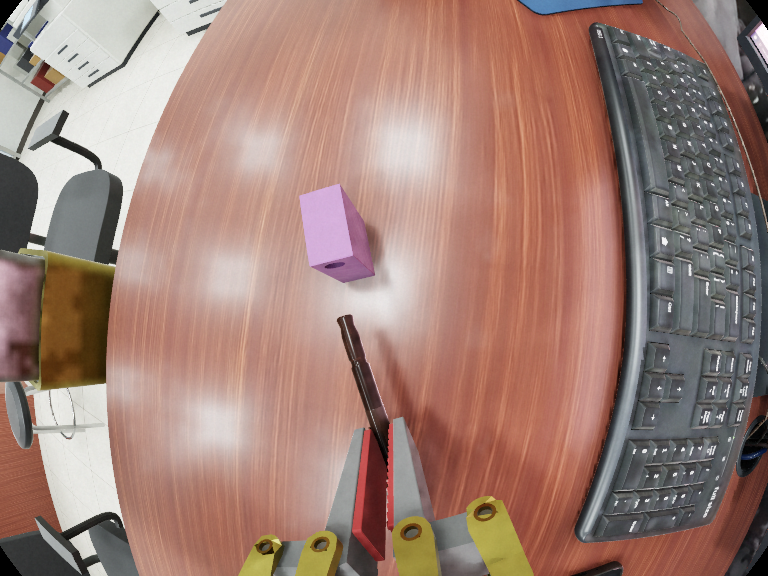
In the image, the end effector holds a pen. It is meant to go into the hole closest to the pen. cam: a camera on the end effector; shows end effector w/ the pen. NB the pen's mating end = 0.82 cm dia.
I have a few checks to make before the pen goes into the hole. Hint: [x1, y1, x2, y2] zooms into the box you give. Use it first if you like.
[250, 210, 430, 390]
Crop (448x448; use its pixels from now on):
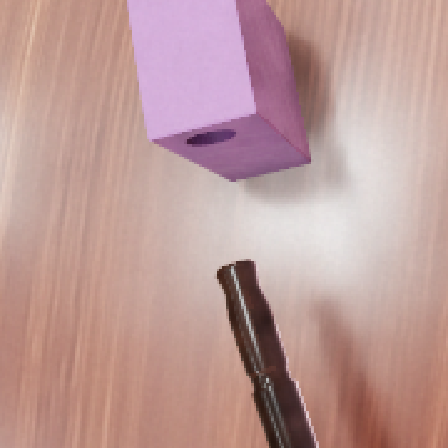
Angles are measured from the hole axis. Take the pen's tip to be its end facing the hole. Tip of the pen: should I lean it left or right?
Right.
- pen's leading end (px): [234, 265]
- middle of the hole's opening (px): [211, 138]
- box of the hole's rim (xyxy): [185, 129, 237, 145]
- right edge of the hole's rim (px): [237, 133]
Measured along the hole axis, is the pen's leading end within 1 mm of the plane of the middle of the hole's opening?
no
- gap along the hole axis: 25 mm
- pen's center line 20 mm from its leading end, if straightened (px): [256, 370]
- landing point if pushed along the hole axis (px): [210, 138]
